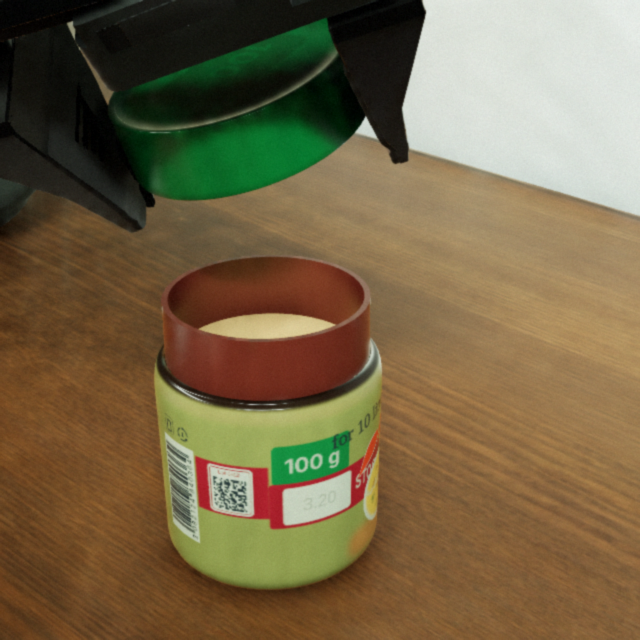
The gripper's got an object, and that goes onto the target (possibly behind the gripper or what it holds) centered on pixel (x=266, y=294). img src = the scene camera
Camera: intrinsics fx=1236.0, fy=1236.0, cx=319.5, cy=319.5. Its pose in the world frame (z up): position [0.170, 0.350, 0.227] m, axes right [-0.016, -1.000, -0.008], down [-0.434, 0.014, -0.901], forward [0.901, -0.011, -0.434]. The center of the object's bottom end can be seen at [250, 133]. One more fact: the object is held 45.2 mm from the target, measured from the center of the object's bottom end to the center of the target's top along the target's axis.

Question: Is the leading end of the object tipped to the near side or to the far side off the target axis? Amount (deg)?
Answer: far side, 8°
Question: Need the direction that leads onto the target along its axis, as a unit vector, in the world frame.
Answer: [0.00, 0.00, -1.00]
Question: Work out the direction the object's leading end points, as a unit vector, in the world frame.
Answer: [0.15, -0.28, -0.95]
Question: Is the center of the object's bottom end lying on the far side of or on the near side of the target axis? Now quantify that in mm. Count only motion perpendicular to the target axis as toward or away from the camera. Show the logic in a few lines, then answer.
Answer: Leading end at [250, 133], target at [266, 294]
Gap along the axis ≈ 45.2 mm
Pushed straight on, it lands at [255, 285]
Its miss has a component of 9.3 px to the far side
Scale that way ≈ 1.44 px/mm
Offset = 9.3 / 1.44 = 6.5 mm
=> far side, 6.5 mm
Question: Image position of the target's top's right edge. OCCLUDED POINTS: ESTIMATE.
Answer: [371, 291]
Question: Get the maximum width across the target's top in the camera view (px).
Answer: 209 px
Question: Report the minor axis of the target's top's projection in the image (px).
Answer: 87 px
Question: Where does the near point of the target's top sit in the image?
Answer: [268, 342]
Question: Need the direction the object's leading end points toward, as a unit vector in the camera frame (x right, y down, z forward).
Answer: [0.28, 0.79, 0.55]
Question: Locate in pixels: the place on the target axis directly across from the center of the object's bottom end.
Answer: [261, 140]
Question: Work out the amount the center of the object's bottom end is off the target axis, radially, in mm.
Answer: 7.1 mm
